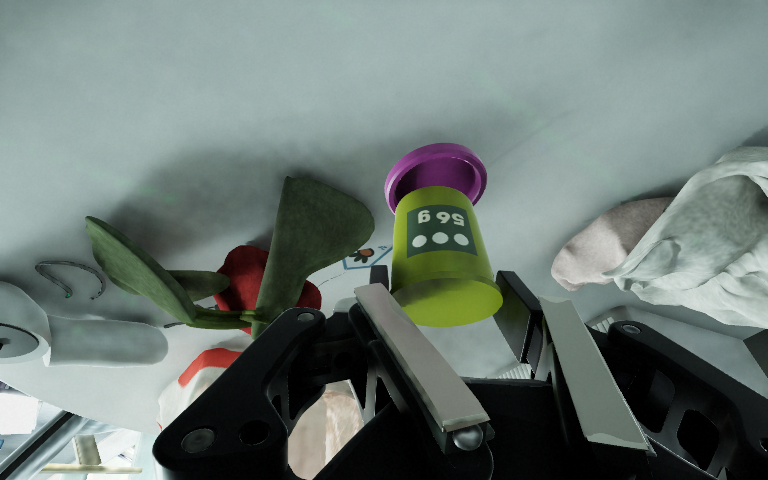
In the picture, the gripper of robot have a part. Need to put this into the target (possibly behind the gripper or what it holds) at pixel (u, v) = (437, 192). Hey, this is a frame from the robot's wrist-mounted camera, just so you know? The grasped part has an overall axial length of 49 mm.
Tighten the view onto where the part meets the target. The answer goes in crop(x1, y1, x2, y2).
crop(330, 120, 550, 340)
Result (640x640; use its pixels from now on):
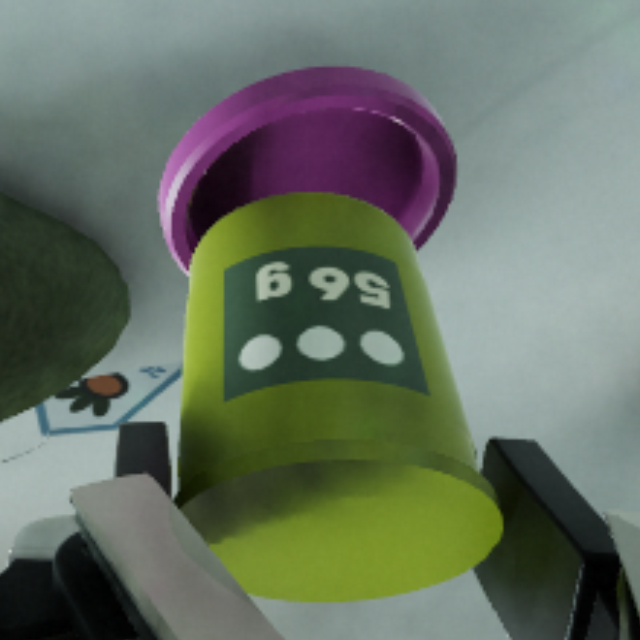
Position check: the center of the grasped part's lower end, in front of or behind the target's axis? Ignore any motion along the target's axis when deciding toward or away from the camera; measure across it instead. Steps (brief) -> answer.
Leading end at (301, 264), target at (312, 210)
Gap along the axis ≈ 8.5 mm
Pushed straight in, it lands at (291, 228)
Its miss has a component of 10.3 px away from the viewer
Scale that way ≈ 4.05 px/mm
Offset = 10.3 / 4.05 = 2.5 mm
Answer: behind
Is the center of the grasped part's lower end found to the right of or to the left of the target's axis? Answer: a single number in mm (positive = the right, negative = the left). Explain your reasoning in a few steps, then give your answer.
Leading end at (301, 264), target at (312, 210)
Gap along the axis ≈ 8.5 mm
Pushed straight in, it lands at (291, 228)
Its miss has a component of 25.6 px to the left
Scale that way ≈ 5.99 px/mm
Offset = 25.6 / 5.99 = 4.3 mm
Answer: -4.3
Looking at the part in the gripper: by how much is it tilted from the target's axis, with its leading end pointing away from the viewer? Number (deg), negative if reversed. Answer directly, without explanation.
-2
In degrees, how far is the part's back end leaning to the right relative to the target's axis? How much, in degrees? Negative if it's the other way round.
-10
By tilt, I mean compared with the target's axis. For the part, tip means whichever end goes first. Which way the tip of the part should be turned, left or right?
It should be turned to the left.
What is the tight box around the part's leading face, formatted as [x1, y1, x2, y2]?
[190, 188, 414, 329]
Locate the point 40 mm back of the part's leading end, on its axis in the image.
(315, 480)
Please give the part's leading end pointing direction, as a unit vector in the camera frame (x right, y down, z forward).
[0.02, -0.83, 0.56]
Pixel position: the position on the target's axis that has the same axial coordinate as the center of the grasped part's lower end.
(323, 247)
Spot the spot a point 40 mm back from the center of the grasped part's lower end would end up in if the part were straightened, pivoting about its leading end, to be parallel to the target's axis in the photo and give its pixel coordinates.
(361, 467)
